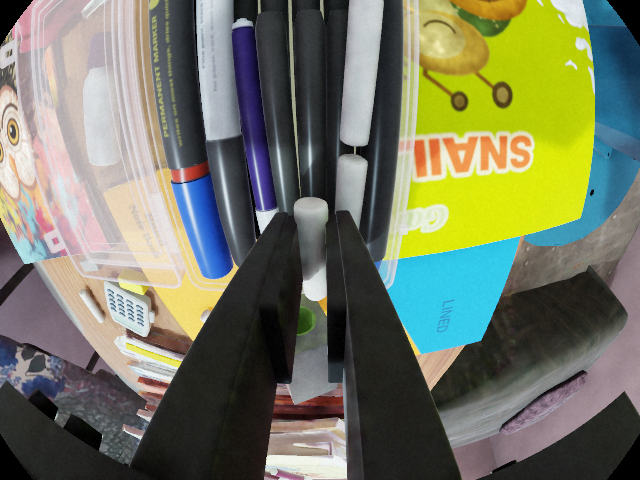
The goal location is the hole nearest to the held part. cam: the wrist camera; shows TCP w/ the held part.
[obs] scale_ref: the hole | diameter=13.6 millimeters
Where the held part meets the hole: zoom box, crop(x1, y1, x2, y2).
crop(220, 170, 400, 350)
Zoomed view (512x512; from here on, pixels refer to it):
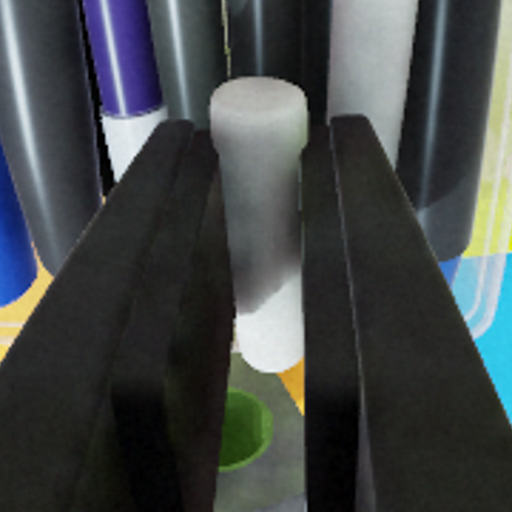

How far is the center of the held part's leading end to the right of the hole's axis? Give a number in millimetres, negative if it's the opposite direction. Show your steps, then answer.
Leading end at [273, 349], hole at [218, 427]
Gap along the axis ≈ 15.1 mm
Pushed straight in, it lands at [276, 425]
Its miss has a component of 57.9 px to the right
Scale that way ≈ 7.23 px/mm
Offset = 57.9 / 7.23 = 8.0 mm
Answer: 8.0

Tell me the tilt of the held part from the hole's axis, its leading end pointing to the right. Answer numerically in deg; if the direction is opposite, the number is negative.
1

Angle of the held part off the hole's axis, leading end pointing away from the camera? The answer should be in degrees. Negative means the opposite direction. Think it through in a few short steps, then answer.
If it were straight, the held part would be seen about 45° from end-on
It's seen about 39° from end-on
Its back end leans 45 - 39 = 6° nearer to the camera, so its leading end points further from the camera
Answer: 6

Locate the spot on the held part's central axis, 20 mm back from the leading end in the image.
[266, 228]

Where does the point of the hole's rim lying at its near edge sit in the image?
[220, 467]

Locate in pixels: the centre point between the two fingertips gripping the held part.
[266, 222]

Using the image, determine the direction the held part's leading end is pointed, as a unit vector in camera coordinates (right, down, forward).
[0.03, 0.78, 0.63]

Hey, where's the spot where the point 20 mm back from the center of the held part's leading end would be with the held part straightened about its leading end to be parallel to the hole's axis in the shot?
[268, 217]
